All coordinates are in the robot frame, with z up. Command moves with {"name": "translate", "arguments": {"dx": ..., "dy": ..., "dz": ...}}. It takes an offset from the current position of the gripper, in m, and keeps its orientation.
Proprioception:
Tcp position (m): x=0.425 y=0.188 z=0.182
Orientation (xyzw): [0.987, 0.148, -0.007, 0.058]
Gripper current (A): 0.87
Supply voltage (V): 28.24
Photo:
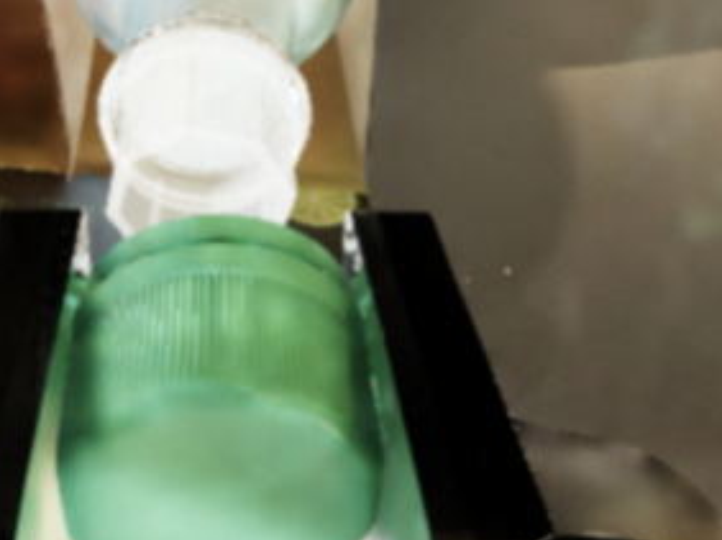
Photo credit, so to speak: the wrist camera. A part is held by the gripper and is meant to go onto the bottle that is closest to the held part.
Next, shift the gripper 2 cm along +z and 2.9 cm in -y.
{"name": "translate", "arguments": {"dx": 0.000, "dy": -0.029, "dz": 0.020}}
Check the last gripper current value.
0.87 A
